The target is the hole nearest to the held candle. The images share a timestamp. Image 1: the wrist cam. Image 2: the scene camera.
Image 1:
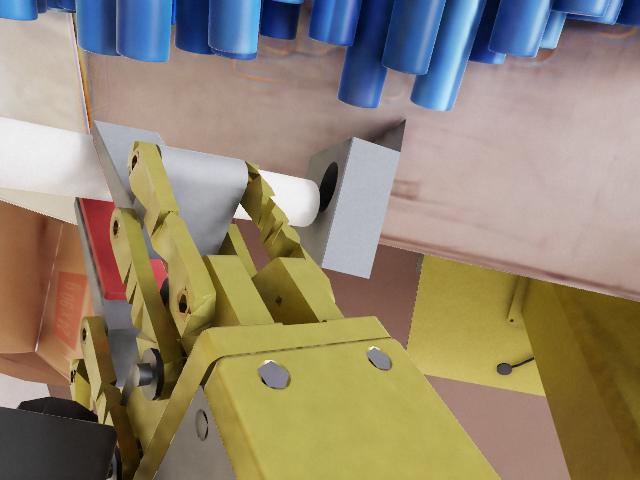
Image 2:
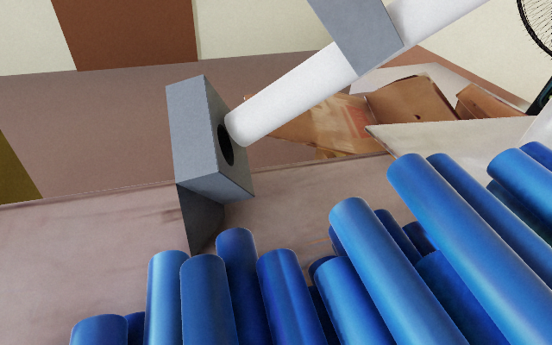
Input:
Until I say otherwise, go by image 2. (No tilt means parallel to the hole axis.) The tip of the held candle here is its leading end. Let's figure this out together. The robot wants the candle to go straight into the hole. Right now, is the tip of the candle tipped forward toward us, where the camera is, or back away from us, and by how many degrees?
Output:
Back away from us, 14 degrees.
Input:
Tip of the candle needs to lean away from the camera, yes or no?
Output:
No
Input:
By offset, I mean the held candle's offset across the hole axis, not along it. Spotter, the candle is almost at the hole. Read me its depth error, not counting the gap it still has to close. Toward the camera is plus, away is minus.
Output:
-9 mm
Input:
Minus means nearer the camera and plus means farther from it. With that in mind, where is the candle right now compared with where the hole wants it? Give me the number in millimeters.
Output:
+9 mm
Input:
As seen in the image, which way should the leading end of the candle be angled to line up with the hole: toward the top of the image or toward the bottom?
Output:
top
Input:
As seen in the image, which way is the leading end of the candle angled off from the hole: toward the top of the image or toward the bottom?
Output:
bottom
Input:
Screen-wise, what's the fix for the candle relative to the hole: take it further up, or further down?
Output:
Take it further down on the screen.
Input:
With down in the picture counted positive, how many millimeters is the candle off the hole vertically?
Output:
-7 mm
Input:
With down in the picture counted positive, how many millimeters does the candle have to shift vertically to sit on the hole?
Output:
7 mm
